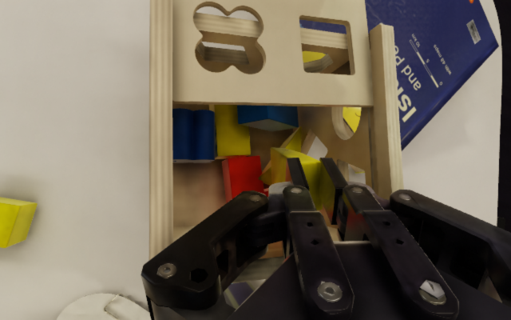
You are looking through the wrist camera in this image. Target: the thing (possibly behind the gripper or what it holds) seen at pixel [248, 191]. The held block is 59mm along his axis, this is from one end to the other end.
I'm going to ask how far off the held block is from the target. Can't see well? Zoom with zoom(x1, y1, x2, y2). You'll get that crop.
zoom(200, 80, 380, 260)
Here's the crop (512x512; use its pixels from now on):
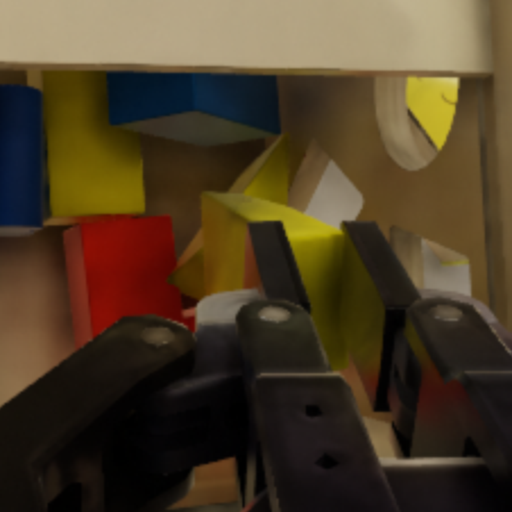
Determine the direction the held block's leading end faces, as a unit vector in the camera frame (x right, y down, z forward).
[-0.24, -0.20, 0.95]
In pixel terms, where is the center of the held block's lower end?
[225, 241]
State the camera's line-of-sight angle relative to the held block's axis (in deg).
23
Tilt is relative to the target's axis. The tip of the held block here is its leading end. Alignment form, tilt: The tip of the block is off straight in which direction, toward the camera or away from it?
The tip is off straight by 4° away from the camera.
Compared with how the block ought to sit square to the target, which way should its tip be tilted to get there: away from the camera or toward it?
Toward it
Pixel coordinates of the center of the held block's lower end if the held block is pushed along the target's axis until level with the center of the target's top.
[192, 248]
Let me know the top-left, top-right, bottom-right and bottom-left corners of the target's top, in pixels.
[79, 222], [172, 213], [195, 410], [102, 427]
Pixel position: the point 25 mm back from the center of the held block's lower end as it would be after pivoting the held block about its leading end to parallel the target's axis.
[264, 234]
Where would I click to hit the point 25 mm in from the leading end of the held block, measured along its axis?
[259, 263]
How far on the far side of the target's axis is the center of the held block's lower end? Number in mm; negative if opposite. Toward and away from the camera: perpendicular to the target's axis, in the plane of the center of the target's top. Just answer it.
18
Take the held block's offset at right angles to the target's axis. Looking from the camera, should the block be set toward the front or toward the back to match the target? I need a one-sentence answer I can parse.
It should be set toward the front.
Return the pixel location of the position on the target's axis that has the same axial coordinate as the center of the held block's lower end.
[166, 319]
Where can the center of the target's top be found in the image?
[138, 317]
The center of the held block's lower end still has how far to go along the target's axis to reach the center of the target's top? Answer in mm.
27 mm
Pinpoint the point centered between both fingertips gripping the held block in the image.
[307, 261]
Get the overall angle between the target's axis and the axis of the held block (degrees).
17
